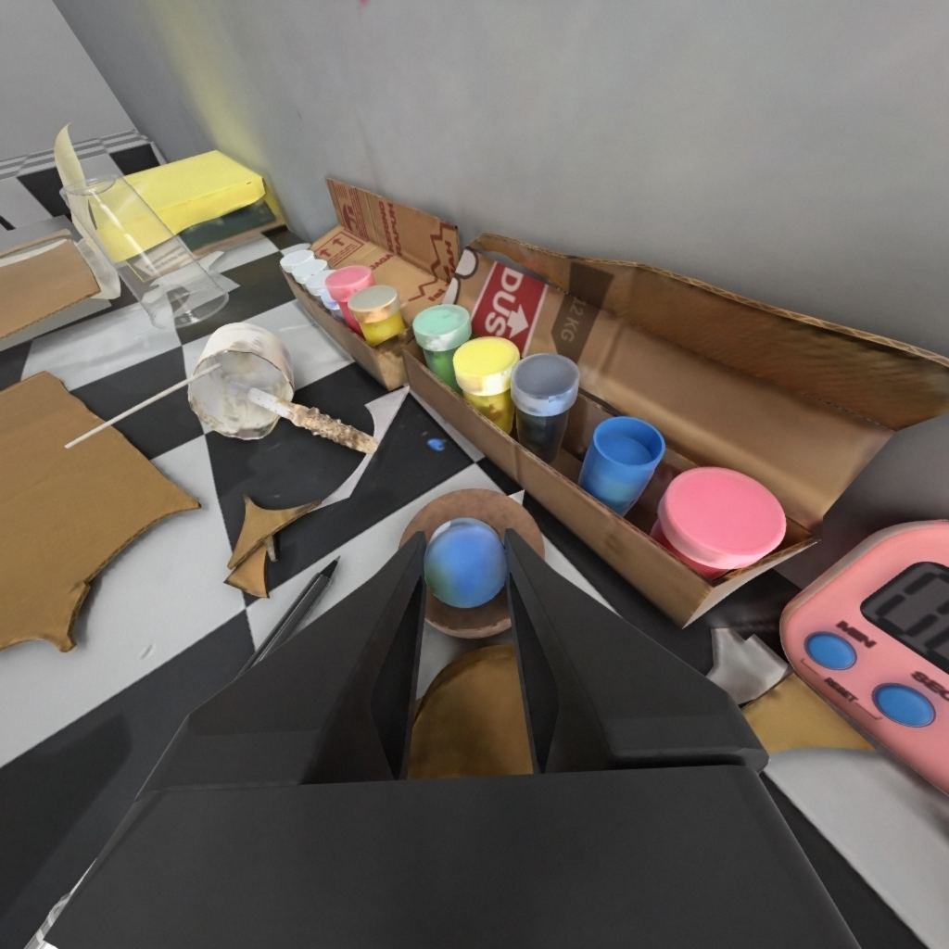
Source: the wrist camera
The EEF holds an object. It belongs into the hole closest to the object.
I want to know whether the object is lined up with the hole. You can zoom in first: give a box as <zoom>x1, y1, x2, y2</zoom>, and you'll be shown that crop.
<zoom>370, 480, 550, 660</zoom>
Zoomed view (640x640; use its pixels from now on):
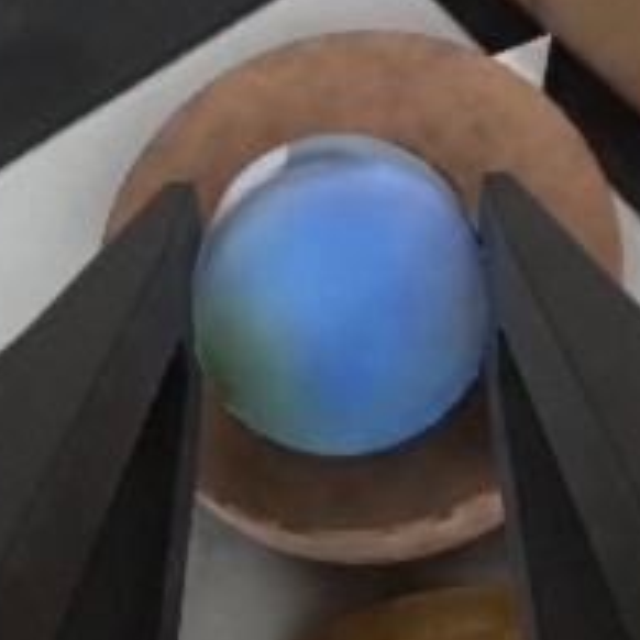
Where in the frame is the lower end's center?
(338, 270)
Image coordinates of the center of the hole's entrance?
(353, 249)
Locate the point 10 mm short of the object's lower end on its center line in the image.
(342, 302)
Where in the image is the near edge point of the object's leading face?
(386, 397)
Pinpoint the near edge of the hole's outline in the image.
(393, 368)
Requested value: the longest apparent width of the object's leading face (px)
279
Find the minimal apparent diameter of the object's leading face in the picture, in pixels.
270
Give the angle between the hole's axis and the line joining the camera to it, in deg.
24
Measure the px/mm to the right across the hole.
8.6
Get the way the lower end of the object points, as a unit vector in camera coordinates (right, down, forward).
[-0.06, -0.05, 1.00]
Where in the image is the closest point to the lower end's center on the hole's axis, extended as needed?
(338, 198)
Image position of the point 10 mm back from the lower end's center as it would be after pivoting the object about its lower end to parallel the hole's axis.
(325, 231)
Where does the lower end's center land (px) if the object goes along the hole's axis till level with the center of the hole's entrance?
(355, 317)
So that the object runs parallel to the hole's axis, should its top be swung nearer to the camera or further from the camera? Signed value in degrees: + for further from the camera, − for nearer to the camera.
+40
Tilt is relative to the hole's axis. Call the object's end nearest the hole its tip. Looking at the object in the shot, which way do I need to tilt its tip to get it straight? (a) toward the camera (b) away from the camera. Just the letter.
a
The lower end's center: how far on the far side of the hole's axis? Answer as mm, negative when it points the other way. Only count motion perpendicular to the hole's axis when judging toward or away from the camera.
-7.8
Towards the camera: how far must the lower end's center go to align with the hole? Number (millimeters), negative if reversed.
-7.8
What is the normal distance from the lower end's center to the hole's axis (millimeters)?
8.1
